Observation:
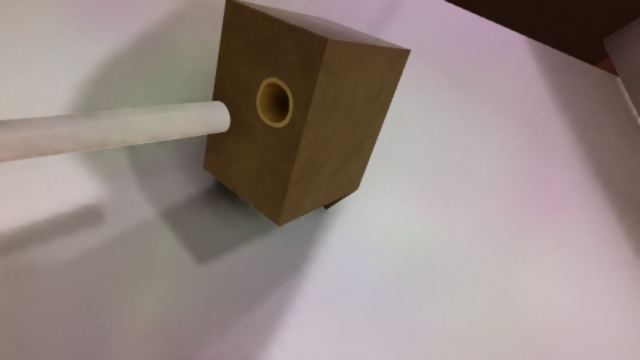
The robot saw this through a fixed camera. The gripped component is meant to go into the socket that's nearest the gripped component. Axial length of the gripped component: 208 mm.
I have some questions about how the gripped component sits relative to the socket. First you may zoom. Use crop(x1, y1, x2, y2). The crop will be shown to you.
crop(130, 0, 330, 200)
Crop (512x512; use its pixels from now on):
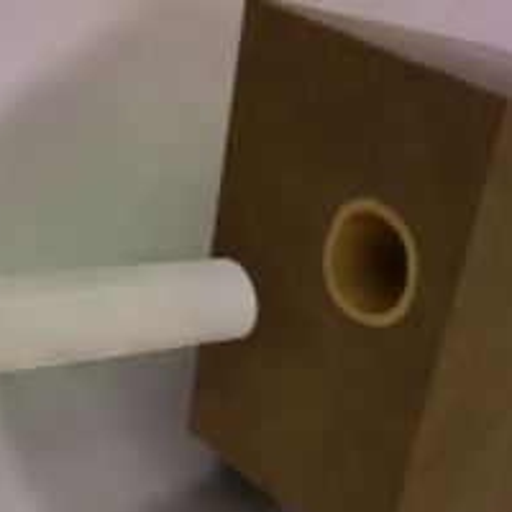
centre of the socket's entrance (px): [368, 264]
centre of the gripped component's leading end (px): [231, 298]
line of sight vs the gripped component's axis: 53°
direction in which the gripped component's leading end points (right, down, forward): [0.60, -0.23, 0.77]
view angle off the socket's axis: 44°
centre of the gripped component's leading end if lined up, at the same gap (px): [247, 275]
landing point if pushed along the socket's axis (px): [352, 284]
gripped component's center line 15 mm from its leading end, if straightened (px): [89, 313]
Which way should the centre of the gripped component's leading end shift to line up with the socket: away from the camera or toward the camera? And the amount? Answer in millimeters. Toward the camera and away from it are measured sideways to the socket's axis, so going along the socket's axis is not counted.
toward, 2.9 mm
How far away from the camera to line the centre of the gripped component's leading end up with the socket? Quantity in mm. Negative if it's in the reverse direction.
-2.9
